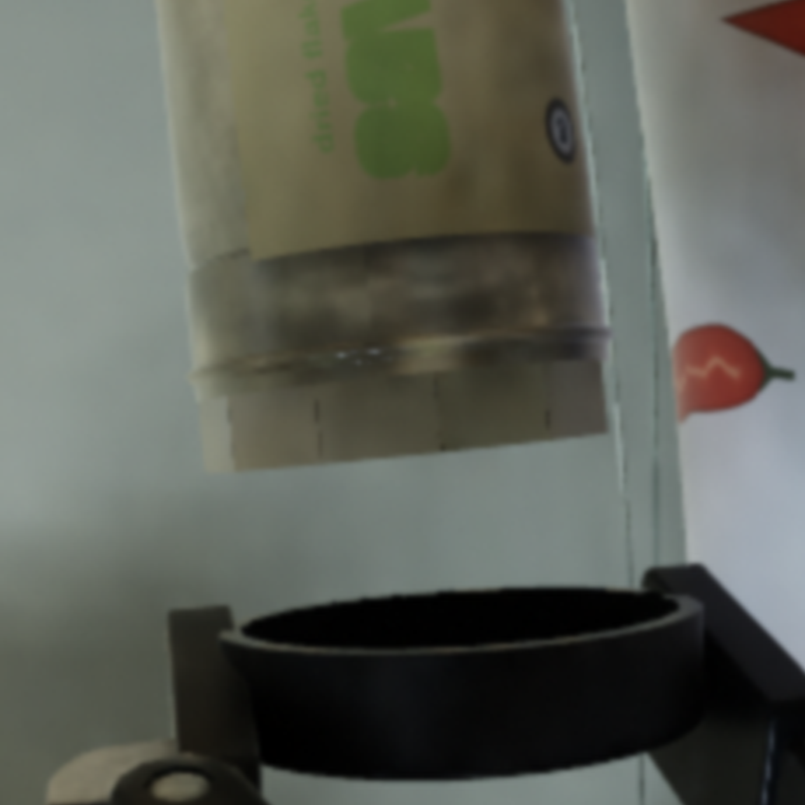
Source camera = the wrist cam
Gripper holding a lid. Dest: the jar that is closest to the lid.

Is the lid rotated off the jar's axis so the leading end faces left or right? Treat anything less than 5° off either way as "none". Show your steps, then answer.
Leading end at [459, 615]
10 mm back along its center line: [464, 710]
If it were straight, that would be at [467, 710]
The difference has a component of 3.6 px left
At about 9.61 px/mm, that's 3.6 / 9.61 = 0.4 mm
Its back end leans asin(0.4 / 10) = 2° that way, so its leading end points right
Answer: none
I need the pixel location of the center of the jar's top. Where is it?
[410, 452]
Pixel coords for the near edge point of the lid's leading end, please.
[466, 651]
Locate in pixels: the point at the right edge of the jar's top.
[612, 431]
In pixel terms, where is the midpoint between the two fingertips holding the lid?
[433, 659]
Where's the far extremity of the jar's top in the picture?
[411, 449]
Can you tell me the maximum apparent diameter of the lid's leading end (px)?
485 px
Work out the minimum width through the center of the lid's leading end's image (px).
62 px
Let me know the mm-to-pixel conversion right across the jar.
9.3
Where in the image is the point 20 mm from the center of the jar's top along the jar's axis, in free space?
[427, 636]
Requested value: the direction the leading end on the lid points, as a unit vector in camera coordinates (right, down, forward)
[-0.06, -1.00, 0.01]
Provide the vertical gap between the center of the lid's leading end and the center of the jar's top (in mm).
17.1 mm
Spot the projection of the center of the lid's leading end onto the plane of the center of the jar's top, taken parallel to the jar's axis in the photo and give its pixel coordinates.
[444, 450]
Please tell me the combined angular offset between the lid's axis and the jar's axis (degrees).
2°
